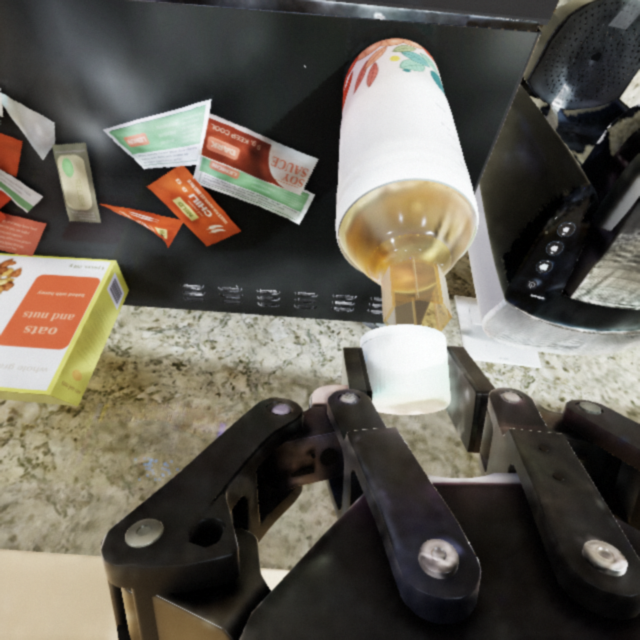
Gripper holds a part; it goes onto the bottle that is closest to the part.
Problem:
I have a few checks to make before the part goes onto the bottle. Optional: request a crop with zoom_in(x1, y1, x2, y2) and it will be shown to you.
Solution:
zoom_in(310, 260, 480, 430)
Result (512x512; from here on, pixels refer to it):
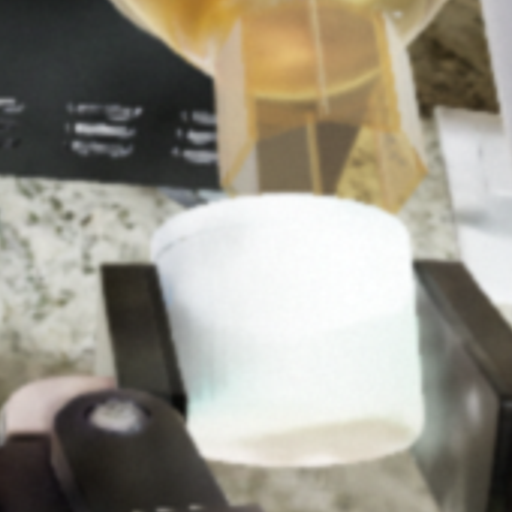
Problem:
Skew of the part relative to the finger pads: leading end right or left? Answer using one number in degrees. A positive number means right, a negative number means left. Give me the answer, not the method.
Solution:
3
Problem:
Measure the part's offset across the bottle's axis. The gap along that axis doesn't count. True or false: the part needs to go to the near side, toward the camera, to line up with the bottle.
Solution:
False
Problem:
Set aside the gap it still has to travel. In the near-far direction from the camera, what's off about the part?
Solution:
It's too near the camera.
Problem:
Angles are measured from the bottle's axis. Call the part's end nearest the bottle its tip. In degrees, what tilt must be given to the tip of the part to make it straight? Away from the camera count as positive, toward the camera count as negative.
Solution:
+13°
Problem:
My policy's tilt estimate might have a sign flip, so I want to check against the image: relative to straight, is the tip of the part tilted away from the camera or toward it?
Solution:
The tip is tilted toward the camera.
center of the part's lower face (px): (277, 243)
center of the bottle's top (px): (322, 179)
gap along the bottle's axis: 12.4 mm
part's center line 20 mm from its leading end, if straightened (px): (290, 384)
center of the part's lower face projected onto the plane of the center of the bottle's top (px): (270, 166)
